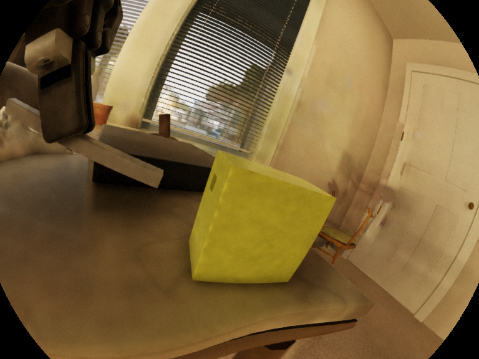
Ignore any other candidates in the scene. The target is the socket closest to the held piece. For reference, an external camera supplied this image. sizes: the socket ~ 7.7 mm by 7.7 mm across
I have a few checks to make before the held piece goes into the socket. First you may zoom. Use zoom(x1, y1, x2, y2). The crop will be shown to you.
zoom(100, 110, 280, 290)
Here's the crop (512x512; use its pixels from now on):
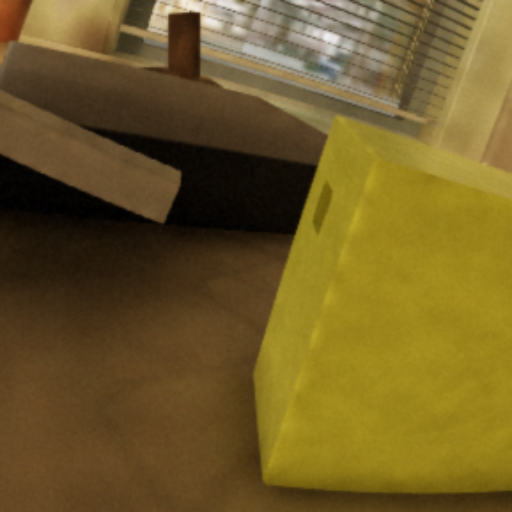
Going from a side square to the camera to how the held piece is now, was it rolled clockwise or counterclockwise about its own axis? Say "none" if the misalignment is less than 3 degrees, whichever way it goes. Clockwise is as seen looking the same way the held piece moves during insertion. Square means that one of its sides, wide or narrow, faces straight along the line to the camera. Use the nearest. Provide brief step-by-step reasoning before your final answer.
Across its leading end, its midline runs from (163, 216) to (180, 177)
Square to the camera, that would run from (163, 218) to (180, 175)
So it's rolled about 22° clockwise
Answer: clockwise
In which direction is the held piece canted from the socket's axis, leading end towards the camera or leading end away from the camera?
away
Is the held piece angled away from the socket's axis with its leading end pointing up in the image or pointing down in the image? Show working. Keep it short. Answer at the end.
Leading end at (171, 197)
20 mm back along its center line: (53, 145)
If it were straight, that would be at (52, 163)
The difference has a component of 17.6 px up in the image
At about 6.78 px/mm, that's 17.6 / 6.78 = 2.6 mm
Its back end leans asin(2.6 / 20) = 7° that way, so its leading end points down in the image
Answer: down
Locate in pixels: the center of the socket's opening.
(322, 207)
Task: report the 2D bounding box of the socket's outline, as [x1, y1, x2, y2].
[311, 177, 333, 238]
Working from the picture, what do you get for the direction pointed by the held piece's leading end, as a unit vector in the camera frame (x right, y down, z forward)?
[0.79, 0.37, 0.49]
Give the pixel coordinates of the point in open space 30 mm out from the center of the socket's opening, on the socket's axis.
(137, 156)
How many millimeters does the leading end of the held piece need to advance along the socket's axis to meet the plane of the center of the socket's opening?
23.1 mm
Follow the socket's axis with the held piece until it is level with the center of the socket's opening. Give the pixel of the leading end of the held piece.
(314, 234)
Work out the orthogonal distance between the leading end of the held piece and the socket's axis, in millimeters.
4.5 mm
